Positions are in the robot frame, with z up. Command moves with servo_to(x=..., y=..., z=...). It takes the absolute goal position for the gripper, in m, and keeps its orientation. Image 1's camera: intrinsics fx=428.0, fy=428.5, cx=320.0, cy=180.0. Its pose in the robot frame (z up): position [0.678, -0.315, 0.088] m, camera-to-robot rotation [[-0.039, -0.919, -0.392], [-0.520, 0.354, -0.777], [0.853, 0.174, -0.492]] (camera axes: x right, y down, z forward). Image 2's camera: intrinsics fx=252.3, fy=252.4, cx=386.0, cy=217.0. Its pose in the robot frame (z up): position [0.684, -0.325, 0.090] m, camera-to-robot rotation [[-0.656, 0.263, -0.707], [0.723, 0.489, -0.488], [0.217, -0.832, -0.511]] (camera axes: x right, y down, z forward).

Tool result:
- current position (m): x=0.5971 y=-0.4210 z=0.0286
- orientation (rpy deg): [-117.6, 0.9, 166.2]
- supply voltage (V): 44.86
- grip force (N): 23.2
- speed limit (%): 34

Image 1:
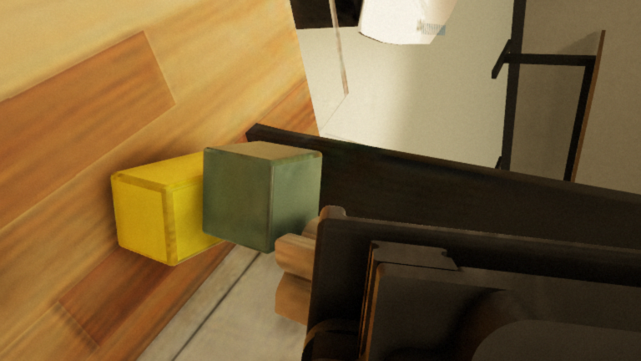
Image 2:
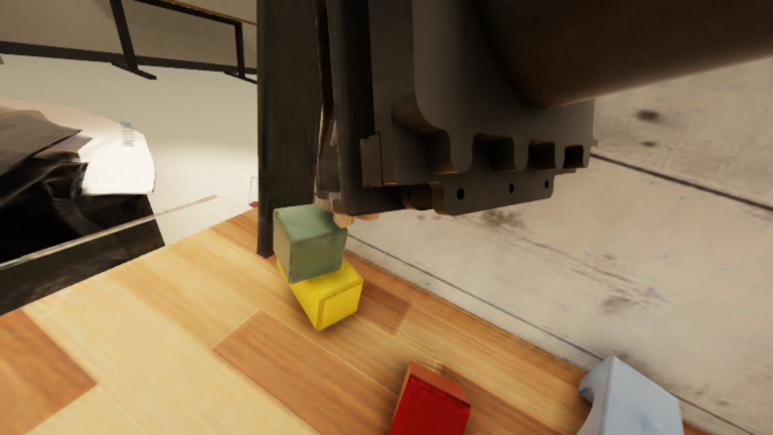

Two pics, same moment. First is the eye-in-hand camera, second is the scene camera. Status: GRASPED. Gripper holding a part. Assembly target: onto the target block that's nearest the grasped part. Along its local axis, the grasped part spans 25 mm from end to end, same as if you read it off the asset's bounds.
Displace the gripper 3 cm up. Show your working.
Now at x=0.5971 y=-0.4210 z=0.0286
Move by x=0.0000 y=0.0000 z=0.0300
x: 0.5971 + 0.0000 = 0.5971
y: -0.4210 + 0.0000 = -0.4210
z: 0.0286 + 0.0300 = 0.0586
Answer: servo_to(x=0.5971, y=-0.4210, z=0.0586)
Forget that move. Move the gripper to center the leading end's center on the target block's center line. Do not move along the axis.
servo_to(x=0.6146, y=-0.4297, z=0.0286)
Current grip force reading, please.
23.2 N
